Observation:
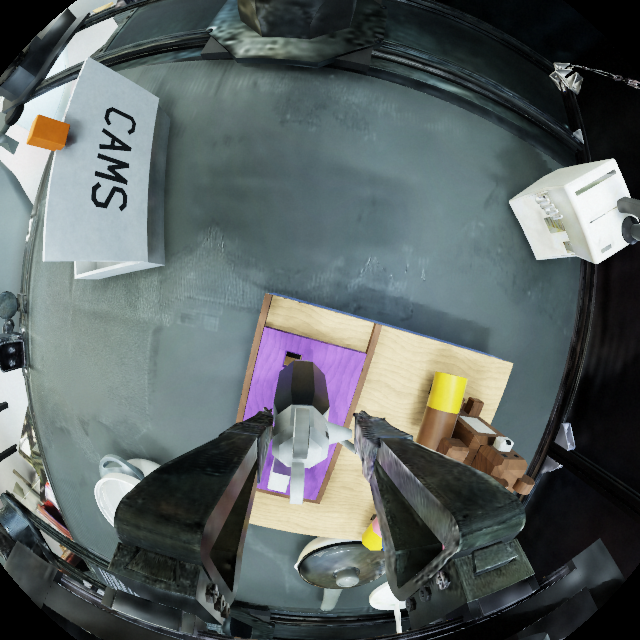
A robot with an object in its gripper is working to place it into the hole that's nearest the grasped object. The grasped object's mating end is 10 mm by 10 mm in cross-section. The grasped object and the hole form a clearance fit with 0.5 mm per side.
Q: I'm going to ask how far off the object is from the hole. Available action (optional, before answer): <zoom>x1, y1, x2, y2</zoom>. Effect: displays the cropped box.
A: <zoom>250, 340, 350, 440</zoom>
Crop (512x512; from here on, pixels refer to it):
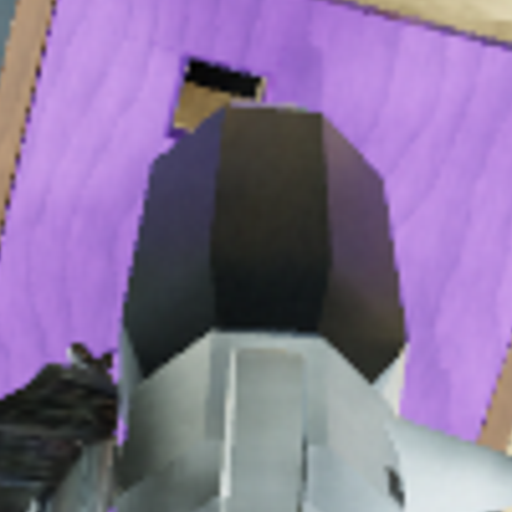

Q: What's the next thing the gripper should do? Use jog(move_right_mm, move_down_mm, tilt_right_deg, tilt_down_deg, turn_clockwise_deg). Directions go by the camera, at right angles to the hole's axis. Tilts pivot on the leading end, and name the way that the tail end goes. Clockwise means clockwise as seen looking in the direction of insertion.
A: jog(-6.9, -0.4, 0, -8, 11)

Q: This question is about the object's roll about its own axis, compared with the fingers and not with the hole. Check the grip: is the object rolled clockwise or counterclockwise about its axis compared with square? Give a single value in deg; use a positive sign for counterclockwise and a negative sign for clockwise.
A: -1

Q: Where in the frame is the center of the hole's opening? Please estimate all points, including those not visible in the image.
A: (217, 108)

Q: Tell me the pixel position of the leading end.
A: (267, 127)

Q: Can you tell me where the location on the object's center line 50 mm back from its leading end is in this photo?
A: (261, 333)

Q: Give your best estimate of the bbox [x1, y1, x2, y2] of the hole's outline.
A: [164, 56, 270, 159]

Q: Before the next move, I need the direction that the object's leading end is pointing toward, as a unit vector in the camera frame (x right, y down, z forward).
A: [-0.05, -0.25, 0.97]

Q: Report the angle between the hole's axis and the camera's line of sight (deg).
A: 15°

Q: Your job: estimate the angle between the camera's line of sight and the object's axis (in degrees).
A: 24°

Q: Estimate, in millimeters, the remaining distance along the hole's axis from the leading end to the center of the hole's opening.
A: Can't tell exactly from nearly end-on: about 2 to 23 mm. A look from the side would settle it.

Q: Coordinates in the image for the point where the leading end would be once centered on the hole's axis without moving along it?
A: (213, 124)

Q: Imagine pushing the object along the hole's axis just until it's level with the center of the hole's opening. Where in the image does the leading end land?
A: (268, 111)

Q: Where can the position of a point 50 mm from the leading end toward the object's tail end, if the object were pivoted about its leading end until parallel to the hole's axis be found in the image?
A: (258, 266)
